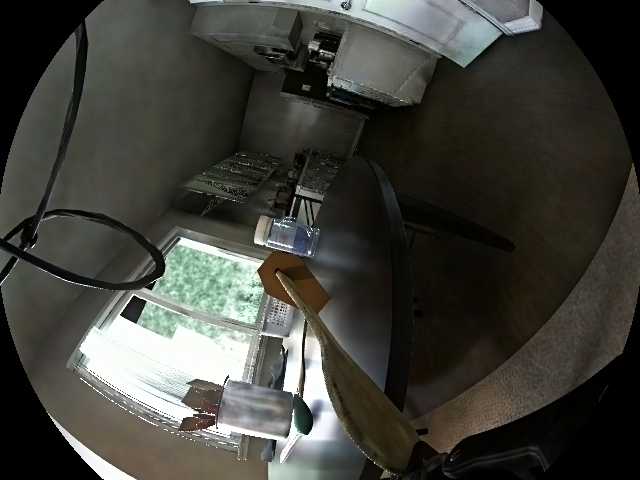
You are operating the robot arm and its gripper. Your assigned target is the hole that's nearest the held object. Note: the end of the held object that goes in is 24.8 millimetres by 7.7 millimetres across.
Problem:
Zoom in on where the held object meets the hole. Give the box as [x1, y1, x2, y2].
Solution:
[240, 230, 340, 330]
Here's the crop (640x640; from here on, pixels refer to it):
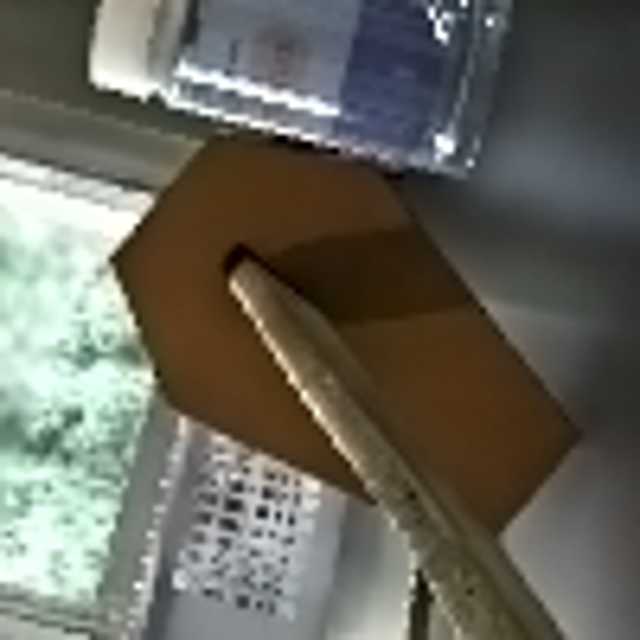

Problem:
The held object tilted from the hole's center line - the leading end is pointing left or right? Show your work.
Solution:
Leading end at (274, 294)
50 mm back along its center line: (316, 366)
If it were straight, that would be at (268, 329)
The difference has a component of 46.5 px right
At about 4.92 px/mm, that's 46.5 / 4.92 = 9.5 mm
Its rear end leans asin(9.5 / 50) = 11° that way, so its leading end points left
Answer: left

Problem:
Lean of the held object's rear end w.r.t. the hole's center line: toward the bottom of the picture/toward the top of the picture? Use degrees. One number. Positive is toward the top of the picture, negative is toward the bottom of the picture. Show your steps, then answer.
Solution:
Leading end at (274, 294)
50 mm back along its center line: (316, 366)
If it were straight, that would be at (268, 329)
The difference has a component of 38.5 px toward the bottom of the picture
At about 4.83 px/mm, that's 38.5 / 4.83 = 8.0 mm
Its rear end leans asin(8.0 / 50) = 9° that way, so its leading end points toward the top of the picture
Answer: -9
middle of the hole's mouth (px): (269, 287)
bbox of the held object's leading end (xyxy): [233, 260, 314, 327]
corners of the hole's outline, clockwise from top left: (239, 239), (321, 307), (299, 334), (216, 266)
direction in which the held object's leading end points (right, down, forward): [-0.33, -0.14, 0.94]

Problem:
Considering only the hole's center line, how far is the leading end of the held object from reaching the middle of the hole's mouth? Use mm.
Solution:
Can't tell exactly when looking along the axis: roughly 0 to 21 mm. A side view would help.
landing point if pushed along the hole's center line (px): (274, 293)
